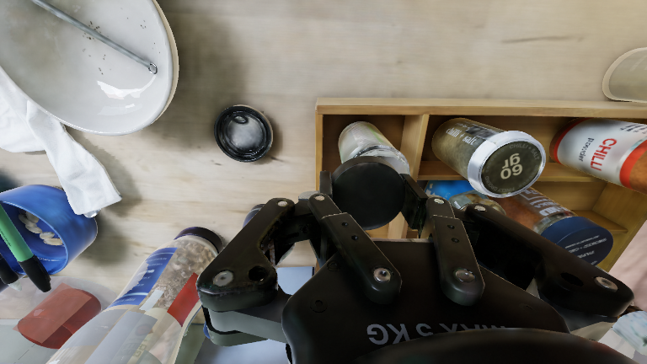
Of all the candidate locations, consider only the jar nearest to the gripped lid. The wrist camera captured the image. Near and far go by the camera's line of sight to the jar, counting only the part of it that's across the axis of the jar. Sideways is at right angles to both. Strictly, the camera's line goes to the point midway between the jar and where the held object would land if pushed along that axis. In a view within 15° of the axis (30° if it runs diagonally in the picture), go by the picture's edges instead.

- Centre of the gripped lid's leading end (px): (363, 190)
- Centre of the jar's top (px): (380, 183)
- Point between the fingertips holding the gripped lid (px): (361, 182)
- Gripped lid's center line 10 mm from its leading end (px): (366, 197)
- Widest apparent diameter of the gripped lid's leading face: 74 px
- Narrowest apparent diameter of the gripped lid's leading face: 64 px
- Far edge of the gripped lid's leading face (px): (376, 218)
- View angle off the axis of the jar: 29°
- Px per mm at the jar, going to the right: 1.5
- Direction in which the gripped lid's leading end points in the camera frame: [-0.03, -0.41, 0.91]
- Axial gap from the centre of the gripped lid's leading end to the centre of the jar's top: 6.0 mm
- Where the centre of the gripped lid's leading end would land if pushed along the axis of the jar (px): (362, 186)
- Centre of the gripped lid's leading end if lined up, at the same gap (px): (382, 187)
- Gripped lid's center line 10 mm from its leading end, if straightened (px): (366, 197)

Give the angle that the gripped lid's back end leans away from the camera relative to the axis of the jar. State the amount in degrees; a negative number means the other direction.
0

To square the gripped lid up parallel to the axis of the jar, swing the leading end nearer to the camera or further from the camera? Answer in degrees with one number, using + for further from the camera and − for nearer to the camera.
0

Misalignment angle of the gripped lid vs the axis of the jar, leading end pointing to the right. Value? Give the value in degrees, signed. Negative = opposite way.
-2

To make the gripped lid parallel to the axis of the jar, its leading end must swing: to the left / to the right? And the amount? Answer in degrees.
2° right
